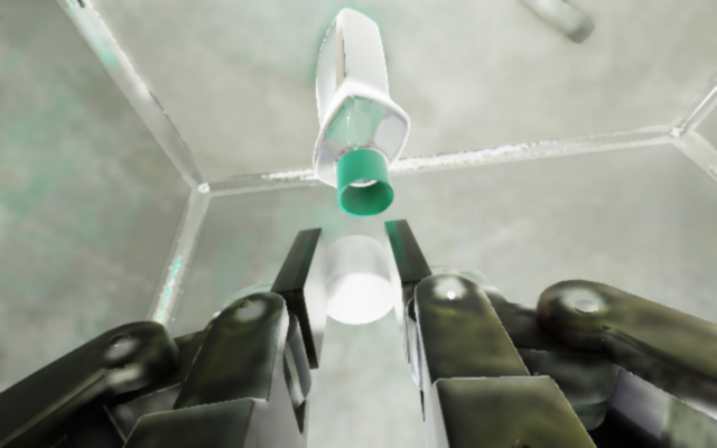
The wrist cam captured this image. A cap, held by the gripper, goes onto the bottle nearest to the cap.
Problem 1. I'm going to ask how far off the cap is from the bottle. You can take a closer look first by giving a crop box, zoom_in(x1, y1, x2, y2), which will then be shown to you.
zoom_in(230, 150, 480, 400)
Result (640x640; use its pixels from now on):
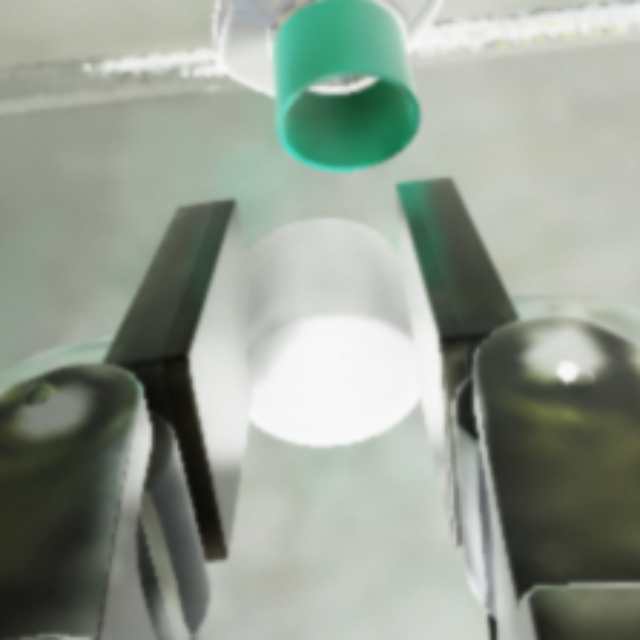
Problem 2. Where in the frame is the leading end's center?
(320, 285)
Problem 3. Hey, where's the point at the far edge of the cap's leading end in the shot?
(330, 345)
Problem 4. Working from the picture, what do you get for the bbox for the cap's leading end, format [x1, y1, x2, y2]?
[236, 217, 404, 346]
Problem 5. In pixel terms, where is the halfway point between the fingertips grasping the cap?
(322, 275)
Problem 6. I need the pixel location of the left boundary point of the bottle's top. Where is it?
(276, 133)
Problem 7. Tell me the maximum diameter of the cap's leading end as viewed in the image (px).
169 px
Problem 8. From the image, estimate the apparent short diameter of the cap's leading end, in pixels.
128 px
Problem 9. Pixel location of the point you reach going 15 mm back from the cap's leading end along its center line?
(330, 366)
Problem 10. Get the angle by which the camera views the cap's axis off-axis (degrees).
41°
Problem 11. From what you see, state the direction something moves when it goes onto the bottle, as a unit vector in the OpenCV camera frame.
[-0.09, -0.78, 0.62]
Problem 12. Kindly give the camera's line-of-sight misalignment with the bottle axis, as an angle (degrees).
47°
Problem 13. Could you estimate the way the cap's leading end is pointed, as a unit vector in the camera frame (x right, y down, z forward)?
[-0.09, -0.56, 0.82]
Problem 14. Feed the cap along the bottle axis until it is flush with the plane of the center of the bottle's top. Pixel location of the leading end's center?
(311, 186)
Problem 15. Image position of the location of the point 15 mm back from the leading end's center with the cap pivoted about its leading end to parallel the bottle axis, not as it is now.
(330, 387)
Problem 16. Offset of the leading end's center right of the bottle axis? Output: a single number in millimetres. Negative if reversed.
-6.5
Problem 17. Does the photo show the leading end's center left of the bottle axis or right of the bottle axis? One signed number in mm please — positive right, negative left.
-6.5
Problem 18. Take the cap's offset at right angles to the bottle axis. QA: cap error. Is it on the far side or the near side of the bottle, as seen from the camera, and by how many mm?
Far side, 12.7 mm
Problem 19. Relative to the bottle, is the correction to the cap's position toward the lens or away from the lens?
Toward the lens
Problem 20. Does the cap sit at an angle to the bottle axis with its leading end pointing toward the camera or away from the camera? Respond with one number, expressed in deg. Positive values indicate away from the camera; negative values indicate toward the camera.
+17
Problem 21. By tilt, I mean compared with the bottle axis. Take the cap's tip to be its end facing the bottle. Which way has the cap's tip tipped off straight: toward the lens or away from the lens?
Away from the lens, by 17°.
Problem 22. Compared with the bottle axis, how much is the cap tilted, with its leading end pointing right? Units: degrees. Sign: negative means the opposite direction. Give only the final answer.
-2
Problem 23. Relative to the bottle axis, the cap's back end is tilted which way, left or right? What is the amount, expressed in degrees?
right, 2°
